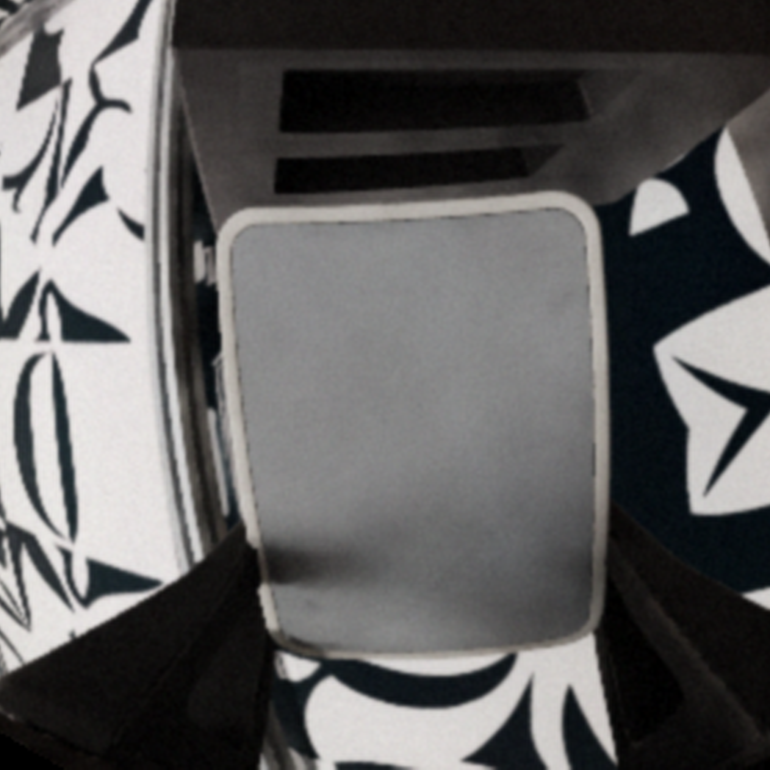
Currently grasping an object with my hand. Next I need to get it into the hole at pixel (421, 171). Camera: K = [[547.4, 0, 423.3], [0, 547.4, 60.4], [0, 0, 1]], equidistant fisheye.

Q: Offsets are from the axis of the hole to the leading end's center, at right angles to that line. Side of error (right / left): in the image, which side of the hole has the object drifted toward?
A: Left
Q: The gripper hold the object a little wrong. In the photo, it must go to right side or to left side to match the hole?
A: Right side
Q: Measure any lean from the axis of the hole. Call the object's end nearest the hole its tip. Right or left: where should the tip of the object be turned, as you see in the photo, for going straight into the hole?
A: left
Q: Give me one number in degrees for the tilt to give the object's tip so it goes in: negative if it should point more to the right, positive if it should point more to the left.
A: +6.7°
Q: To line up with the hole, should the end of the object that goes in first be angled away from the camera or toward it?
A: away
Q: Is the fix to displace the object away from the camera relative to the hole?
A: Yes
